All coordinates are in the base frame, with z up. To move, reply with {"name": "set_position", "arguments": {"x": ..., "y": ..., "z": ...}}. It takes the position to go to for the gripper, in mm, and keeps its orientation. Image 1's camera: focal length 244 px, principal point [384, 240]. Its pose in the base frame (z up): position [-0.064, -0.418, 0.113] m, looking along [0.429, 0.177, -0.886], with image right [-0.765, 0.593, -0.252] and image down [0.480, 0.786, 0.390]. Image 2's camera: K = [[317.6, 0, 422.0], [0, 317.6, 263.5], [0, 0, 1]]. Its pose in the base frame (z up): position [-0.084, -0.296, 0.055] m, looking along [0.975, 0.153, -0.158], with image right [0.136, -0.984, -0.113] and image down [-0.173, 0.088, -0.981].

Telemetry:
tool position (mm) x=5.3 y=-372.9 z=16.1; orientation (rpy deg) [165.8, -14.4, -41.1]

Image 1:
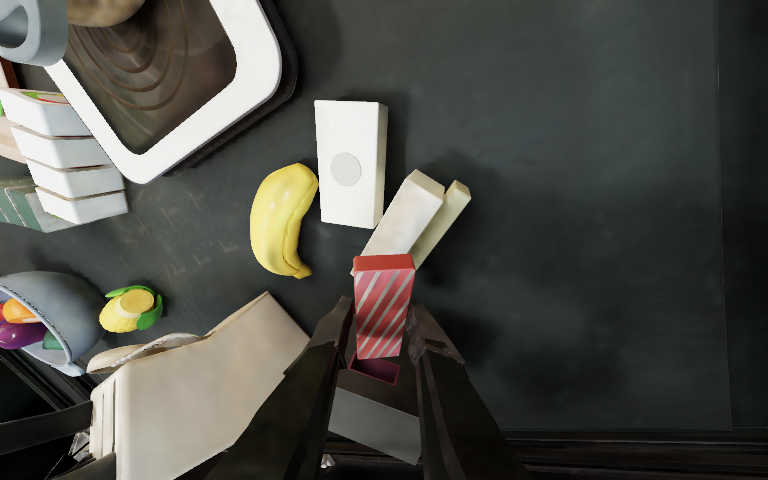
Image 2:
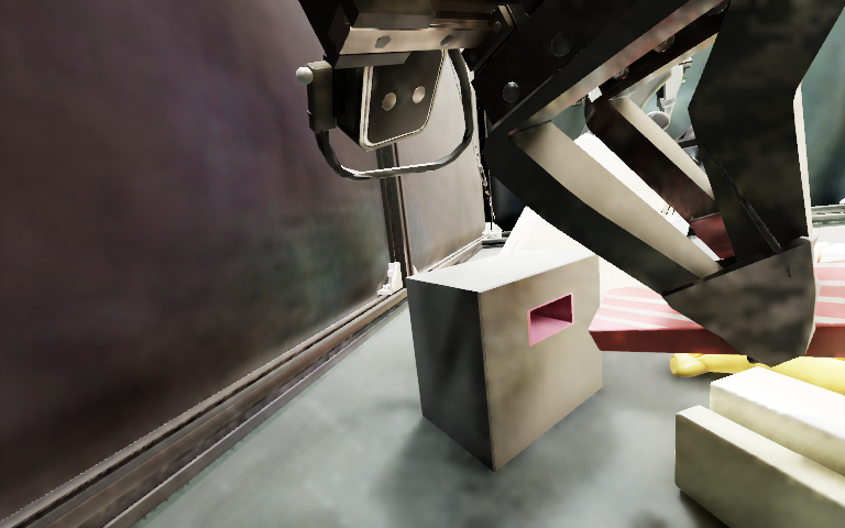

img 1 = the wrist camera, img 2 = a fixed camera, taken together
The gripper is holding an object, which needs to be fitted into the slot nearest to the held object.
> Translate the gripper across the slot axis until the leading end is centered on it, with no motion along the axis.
{"name": "set_position", "arguments": {"x": 5.6, "y": -373.3, "z": 11.8}}
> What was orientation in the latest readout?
[165.8, -14.4, -41.1]
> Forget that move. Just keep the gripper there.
{"name": "set_position", "arguments": {"x": 5.3, "y": -372.9, "z": 16.1}}
